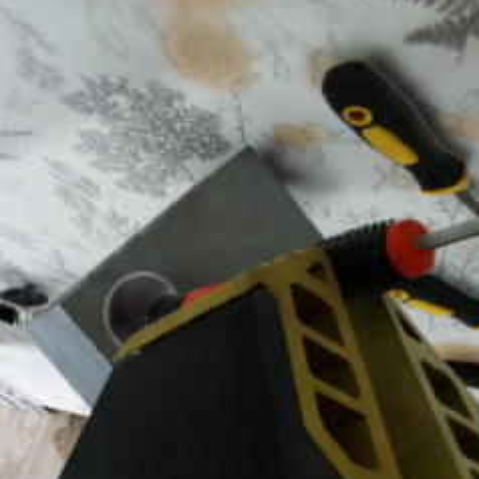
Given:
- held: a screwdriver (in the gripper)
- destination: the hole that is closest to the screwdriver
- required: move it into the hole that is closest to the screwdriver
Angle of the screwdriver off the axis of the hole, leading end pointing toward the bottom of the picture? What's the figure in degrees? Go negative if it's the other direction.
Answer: -2
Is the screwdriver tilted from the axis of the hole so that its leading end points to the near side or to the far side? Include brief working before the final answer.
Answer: If it were straight, the screwdriver would be seen about 24° from end-on
It's seen about 30° from end-on
Its tail end leans 30 - 24 = 6° to the far side, so its leading end points to the near side
=> near side
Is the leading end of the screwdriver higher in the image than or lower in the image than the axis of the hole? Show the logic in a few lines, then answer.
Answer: Leading end at [168, 323], hole at [144, 313]
Gap along the axis ≈ 9.7 mm
Pushed straight in, it lands at [155, 329]
Its miss has a component of 19.1 px toward the bottom of the picture
Scale that way ≈ 3.5 px/mm
Offset = 19.1 / 3.5 = 5.5 mm
=> lower
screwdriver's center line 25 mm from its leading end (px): [216, 308]
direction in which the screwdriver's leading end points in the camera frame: [-0.62, 0.32, 0.71]
